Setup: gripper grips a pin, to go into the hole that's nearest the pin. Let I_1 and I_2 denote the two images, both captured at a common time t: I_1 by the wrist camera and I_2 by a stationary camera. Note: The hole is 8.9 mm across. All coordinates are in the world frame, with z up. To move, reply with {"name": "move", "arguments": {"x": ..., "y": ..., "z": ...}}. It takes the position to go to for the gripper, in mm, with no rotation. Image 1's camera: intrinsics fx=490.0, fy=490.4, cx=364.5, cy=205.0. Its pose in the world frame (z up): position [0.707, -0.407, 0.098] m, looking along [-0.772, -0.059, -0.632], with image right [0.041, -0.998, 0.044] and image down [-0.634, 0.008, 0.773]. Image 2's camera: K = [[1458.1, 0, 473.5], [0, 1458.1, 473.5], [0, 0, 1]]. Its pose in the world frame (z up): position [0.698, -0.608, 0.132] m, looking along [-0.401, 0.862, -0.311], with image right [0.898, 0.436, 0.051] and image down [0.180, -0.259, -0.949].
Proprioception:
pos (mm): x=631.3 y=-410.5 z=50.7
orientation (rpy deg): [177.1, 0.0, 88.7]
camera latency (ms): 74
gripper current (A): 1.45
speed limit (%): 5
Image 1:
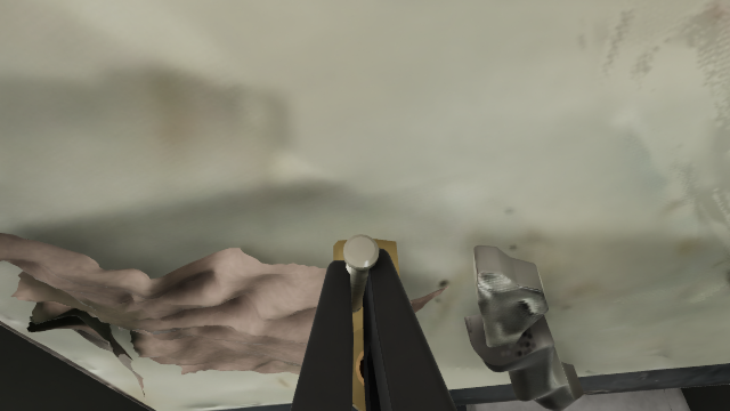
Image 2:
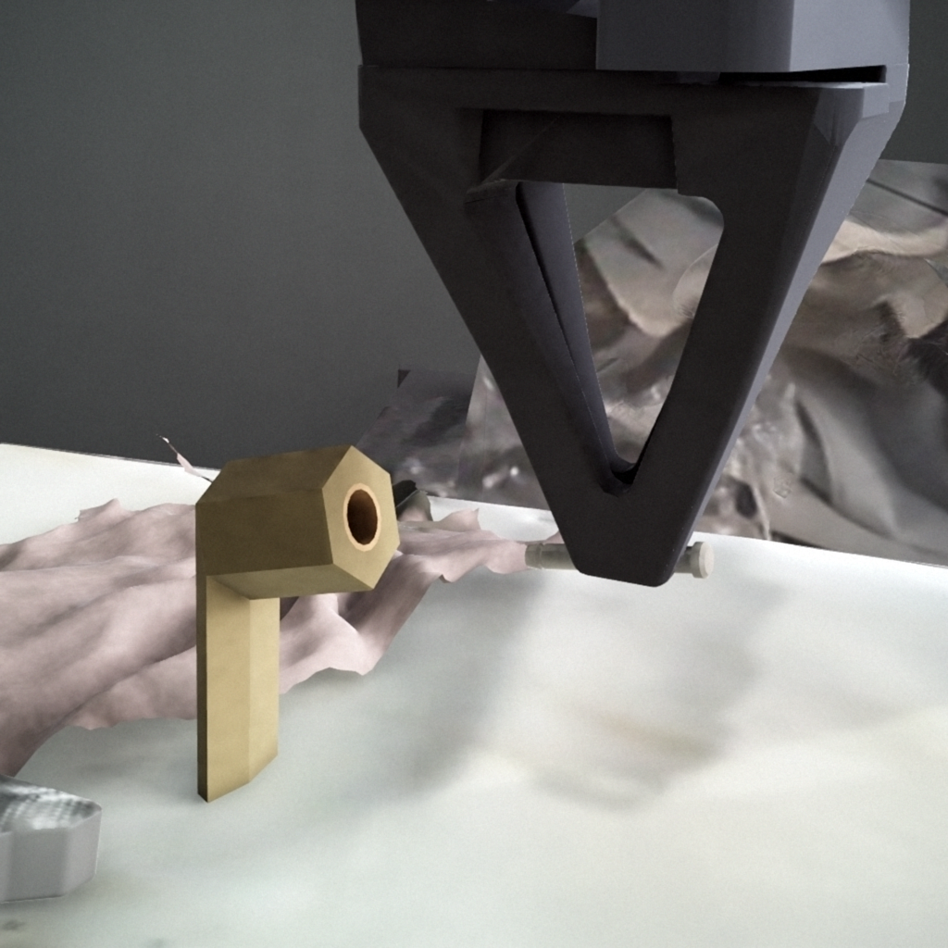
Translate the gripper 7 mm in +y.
{"name": "move", "arguments": {"x": 631.3, "y": -403.5, "z": 50.7}}
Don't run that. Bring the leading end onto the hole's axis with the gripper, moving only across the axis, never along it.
{"name": "move", "arguments": {"x": 628.2, "y": -417.2, "z": 61.0}}
